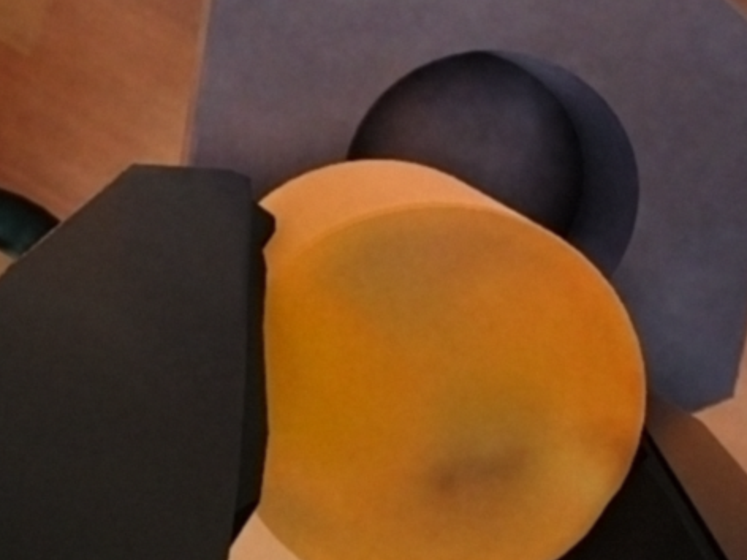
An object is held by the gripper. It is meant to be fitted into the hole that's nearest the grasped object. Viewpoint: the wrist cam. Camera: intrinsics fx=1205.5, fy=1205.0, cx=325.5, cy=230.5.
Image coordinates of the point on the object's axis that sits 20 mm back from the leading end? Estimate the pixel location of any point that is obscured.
(425, 385)
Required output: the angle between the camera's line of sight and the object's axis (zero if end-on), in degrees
17 degrees
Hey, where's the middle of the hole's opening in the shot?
(492, 195)
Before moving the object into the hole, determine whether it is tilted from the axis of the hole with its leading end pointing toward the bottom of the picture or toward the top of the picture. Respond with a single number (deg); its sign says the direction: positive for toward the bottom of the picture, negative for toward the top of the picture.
-1
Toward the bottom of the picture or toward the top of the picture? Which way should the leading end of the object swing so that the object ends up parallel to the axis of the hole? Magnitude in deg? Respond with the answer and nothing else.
Down, 1 degree
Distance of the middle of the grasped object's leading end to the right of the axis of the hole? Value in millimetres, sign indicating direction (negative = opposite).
-12.9
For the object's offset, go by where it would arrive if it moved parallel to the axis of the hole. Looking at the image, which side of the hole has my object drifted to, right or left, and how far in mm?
Left, 12.9 mm
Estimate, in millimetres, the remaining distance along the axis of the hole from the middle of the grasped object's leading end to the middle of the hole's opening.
10.9 mm
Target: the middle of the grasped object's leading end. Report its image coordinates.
(374, 312)
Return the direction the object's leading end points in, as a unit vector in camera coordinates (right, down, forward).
[-0.13, -0.18, 0.98]
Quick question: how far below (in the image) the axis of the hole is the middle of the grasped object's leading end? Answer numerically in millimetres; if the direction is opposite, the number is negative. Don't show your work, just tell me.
+8.1
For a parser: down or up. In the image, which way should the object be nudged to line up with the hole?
up
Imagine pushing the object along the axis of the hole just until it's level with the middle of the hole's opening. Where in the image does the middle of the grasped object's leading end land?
(353, 285)
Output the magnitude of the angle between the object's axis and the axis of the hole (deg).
1 degree
